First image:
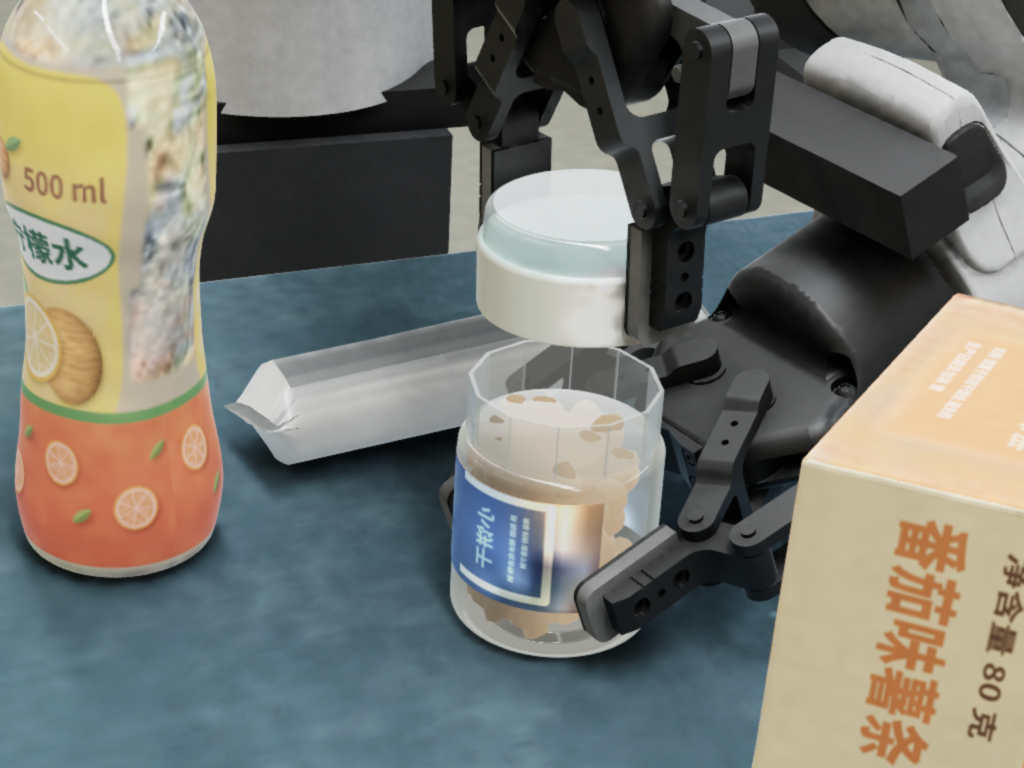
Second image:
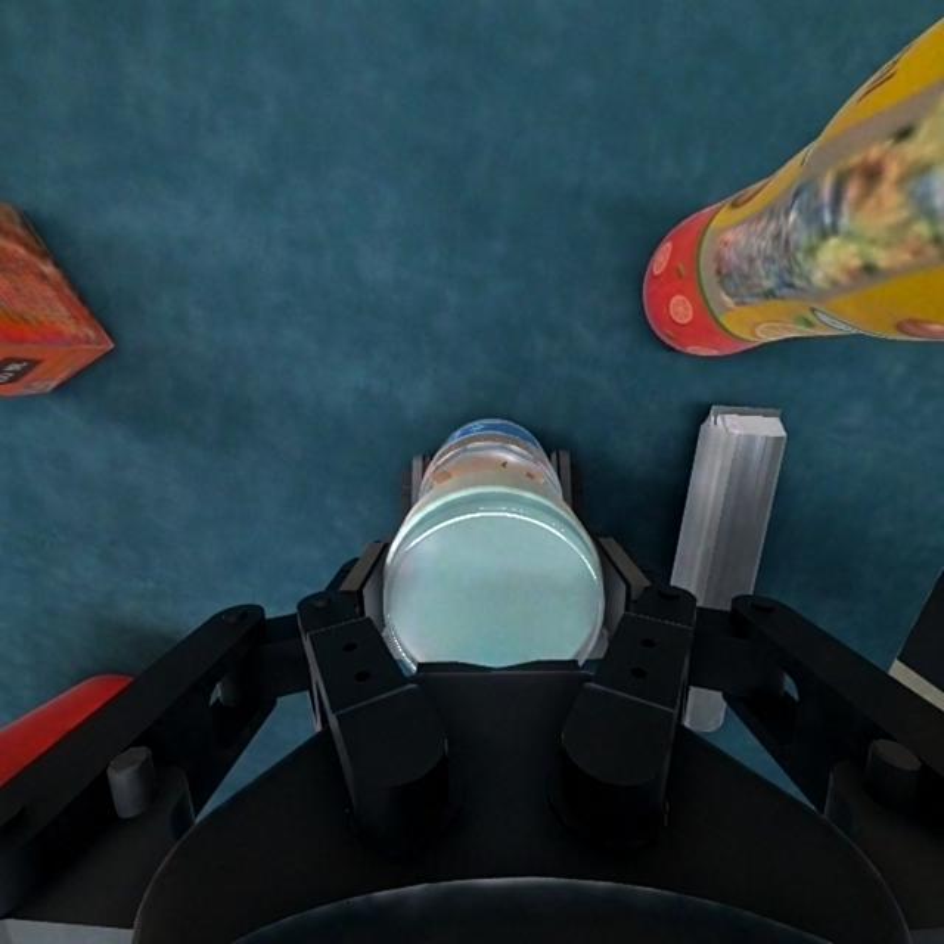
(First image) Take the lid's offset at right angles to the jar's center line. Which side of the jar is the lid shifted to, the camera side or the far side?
The far side, 4.0 mm.
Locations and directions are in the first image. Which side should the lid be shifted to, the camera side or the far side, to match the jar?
The camera side, 4.0 mm.
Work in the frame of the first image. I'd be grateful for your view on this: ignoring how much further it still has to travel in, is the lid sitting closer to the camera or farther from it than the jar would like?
farther
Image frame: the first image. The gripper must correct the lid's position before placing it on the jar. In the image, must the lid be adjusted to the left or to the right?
To the left
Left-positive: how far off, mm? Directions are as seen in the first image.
-4.8 mm
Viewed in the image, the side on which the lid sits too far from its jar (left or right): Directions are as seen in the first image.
Right
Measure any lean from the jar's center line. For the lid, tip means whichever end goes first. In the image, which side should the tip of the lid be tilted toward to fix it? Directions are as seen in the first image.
Left
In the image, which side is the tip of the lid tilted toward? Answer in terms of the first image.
Right
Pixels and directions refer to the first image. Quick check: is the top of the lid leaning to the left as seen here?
Yes.
